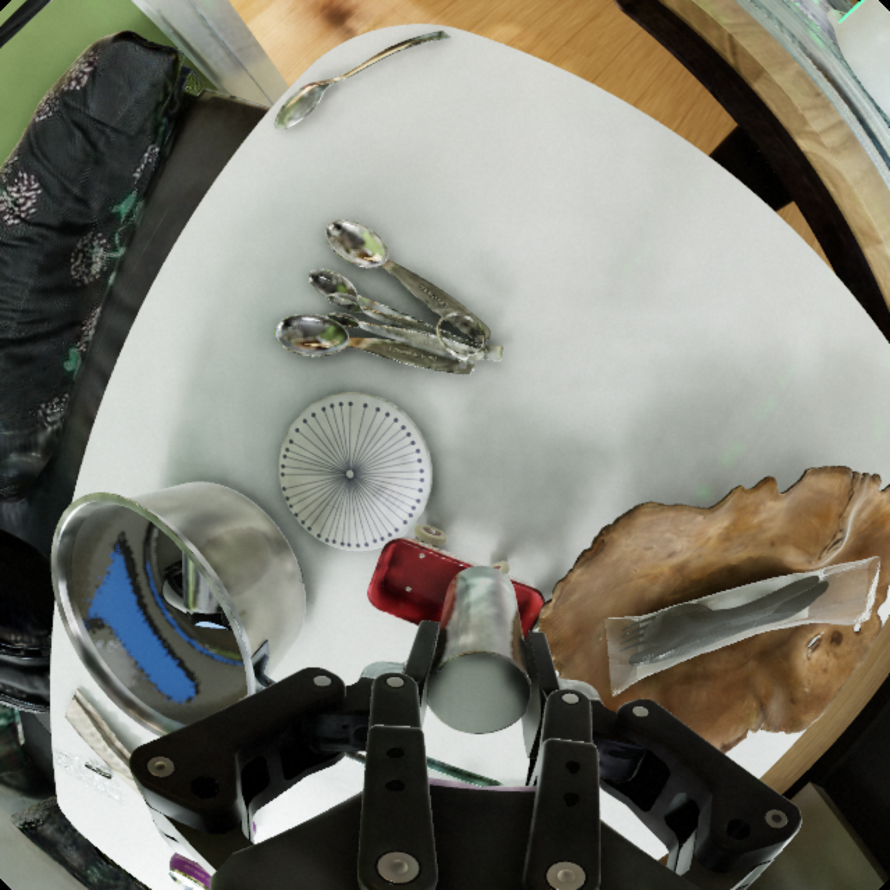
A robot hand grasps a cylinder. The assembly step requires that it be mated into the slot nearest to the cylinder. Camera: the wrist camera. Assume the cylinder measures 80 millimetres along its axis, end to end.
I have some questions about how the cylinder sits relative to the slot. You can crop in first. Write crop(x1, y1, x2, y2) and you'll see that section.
crop(340, 330, 740, 730)
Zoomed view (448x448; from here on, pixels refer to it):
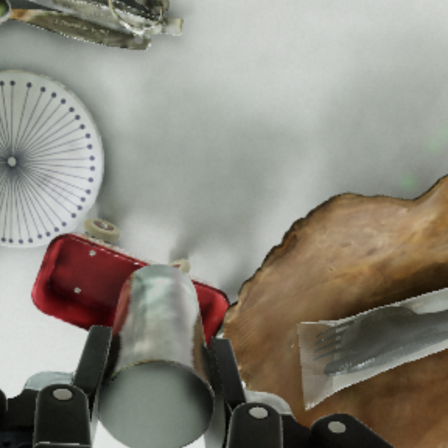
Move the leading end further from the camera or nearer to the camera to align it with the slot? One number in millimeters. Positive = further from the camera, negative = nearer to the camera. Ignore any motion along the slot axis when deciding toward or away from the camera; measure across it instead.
22.0
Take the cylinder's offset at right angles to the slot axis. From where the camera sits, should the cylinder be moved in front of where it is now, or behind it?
behind
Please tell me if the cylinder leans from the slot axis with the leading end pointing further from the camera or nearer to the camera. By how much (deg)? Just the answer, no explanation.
further, 3°
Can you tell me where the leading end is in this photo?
(158, 299)
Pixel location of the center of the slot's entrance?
(129, 304)
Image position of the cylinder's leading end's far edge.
(154, 333)
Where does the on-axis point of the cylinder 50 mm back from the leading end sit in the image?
(157, 357)
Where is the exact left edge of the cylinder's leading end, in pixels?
(119, 296)
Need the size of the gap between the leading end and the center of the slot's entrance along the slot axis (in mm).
37.7 mm
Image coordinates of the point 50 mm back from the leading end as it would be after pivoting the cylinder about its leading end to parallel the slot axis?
(156, 363)
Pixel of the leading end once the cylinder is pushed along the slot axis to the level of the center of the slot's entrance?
(158, 267)
